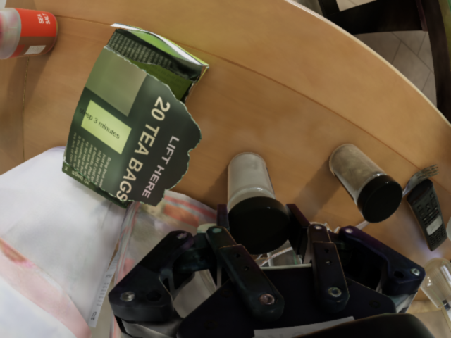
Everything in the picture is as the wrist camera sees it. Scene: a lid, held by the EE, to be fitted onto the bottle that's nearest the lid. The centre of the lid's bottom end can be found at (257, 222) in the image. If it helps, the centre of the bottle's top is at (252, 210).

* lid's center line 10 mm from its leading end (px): (259, 231)
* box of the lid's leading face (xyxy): [225, 195, 288, 243]
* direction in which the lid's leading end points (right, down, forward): [-0.01, -0.46, 0.89]
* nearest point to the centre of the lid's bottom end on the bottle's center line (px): (255, 232)
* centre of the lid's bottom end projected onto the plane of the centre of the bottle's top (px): (254, 199)

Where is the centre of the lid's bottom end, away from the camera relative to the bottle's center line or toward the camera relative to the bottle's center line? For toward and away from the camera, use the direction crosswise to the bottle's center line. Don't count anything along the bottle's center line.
toward

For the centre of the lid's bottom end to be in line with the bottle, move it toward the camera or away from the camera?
away
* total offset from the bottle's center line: 11 mm
